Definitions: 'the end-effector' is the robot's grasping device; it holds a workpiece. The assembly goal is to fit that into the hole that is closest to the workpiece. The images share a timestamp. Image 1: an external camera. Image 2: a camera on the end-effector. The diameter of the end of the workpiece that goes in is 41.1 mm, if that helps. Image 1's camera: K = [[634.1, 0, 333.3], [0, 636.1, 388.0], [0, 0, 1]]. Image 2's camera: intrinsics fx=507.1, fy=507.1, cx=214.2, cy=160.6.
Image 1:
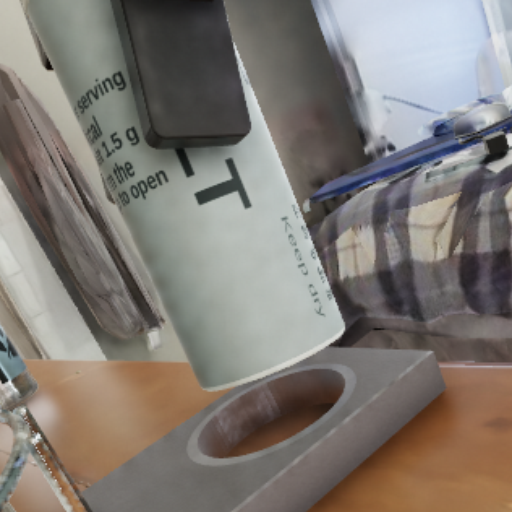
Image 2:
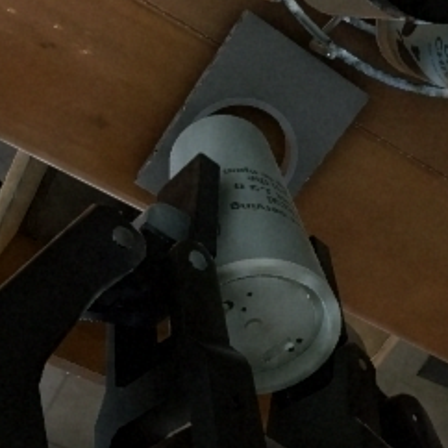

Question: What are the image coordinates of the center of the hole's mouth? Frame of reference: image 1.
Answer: [270, 409]
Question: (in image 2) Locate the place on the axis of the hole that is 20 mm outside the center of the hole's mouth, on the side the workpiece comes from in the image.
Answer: [244, 170]
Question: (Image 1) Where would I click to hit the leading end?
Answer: [274, 359]
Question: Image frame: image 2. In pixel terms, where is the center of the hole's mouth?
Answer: [239, 155]
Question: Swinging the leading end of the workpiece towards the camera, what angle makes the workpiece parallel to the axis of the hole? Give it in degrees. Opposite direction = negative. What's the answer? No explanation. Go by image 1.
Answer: -8.7
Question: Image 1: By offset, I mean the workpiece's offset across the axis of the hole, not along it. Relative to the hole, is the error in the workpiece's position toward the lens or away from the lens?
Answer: Toward the lens
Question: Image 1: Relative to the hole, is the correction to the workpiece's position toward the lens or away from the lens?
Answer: Away from the lens
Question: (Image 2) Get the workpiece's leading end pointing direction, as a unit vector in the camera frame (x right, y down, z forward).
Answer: [-0.08, -0.44, 0.89]
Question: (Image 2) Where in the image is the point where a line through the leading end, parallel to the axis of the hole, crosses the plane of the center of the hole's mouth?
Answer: [218, 150]
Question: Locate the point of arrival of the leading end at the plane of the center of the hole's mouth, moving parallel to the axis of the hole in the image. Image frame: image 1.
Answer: [296, 407]
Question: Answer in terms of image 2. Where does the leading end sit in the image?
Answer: [220, 160]
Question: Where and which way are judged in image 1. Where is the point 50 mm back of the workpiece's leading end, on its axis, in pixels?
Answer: [194, 172]
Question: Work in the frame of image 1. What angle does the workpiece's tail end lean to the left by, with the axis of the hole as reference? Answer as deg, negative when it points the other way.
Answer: -2.1
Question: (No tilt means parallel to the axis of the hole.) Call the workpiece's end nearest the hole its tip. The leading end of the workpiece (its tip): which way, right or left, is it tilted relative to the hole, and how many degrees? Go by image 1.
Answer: Left, 2.1°
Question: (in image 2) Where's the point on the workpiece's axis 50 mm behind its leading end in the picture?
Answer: [235, 229]
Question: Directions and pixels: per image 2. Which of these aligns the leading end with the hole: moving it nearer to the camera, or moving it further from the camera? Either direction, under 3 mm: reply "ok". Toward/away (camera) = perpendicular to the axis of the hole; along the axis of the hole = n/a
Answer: further
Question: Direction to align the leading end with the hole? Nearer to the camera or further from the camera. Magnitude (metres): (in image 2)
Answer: further, 0.0046 m
